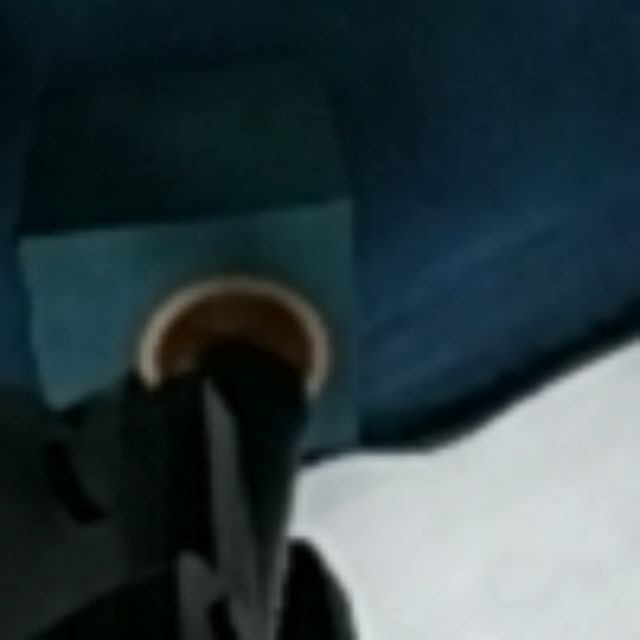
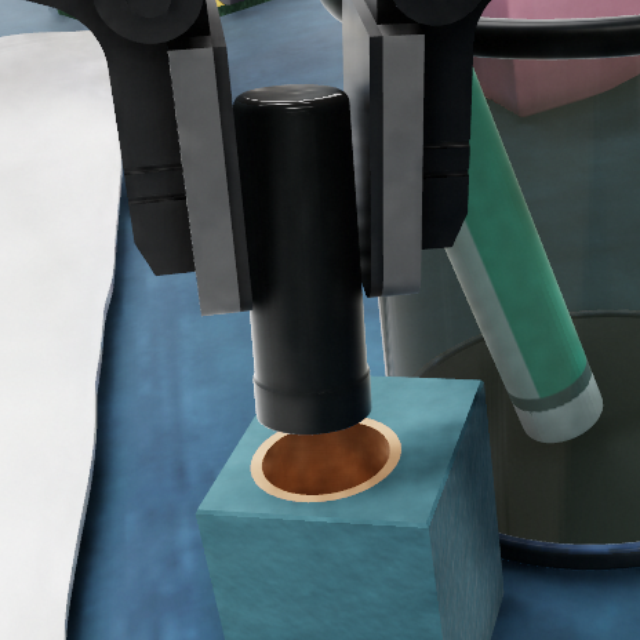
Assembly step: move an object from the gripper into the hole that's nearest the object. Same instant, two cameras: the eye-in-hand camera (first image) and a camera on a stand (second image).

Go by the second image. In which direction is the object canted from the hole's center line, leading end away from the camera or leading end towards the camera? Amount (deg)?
9° towards

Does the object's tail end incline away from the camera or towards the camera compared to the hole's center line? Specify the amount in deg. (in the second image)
9° away

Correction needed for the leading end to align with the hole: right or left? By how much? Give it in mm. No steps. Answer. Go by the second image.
0.5 mm right

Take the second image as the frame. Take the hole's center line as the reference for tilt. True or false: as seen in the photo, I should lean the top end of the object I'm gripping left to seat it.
True

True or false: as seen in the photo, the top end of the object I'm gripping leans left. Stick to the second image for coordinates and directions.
False
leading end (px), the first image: (239, 401)
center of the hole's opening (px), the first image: (234, 360)
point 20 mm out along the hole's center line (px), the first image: (243, 466)
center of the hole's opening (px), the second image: (326, 456)
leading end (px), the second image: (314, 412)
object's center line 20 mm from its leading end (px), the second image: (304, 275)
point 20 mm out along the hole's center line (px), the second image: (305, 334)
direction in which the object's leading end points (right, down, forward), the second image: [0.02, 0.93, 0.36]
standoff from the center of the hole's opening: 7.6 mm
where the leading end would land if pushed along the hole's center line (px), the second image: (322, 457)
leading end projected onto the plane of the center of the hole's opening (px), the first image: (235, 363)

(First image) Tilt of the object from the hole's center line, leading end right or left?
right

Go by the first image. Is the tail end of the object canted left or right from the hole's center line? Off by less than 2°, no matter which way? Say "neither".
left
